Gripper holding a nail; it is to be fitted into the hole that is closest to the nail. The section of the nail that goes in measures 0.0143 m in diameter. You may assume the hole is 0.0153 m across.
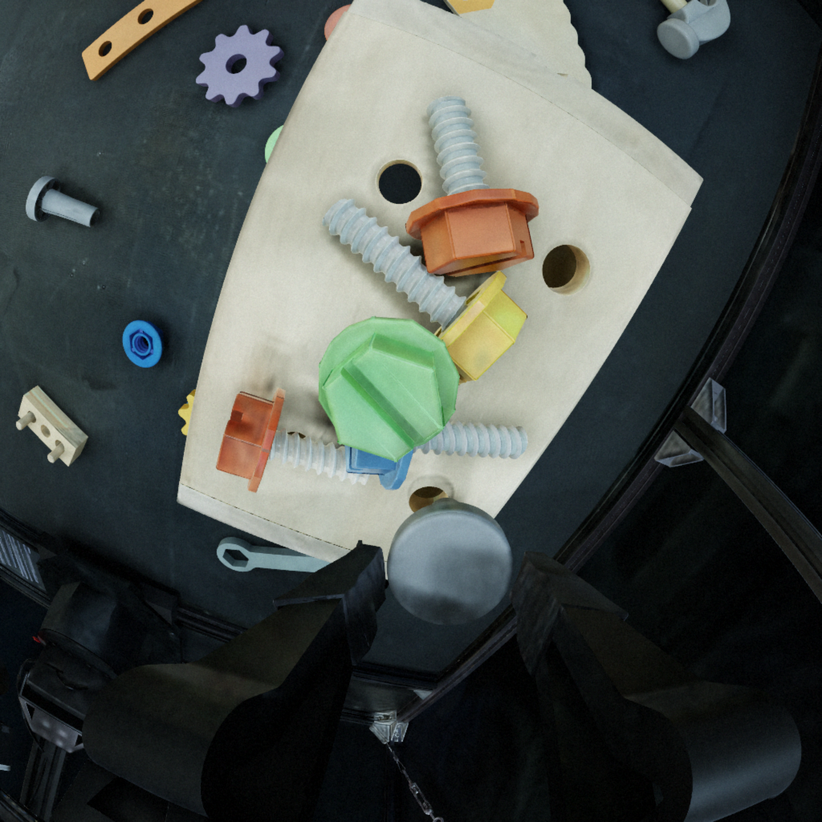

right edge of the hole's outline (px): [448, 500]
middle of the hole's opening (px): [428, 502]
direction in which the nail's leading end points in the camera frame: [0.06, -0.02, 1.00]
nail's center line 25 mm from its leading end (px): [447, 535]
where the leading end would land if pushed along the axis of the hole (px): [444, 503]
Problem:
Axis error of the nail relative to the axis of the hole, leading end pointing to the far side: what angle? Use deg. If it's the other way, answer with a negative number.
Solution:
27
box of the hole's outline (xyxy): [409, 486, 448, 516]
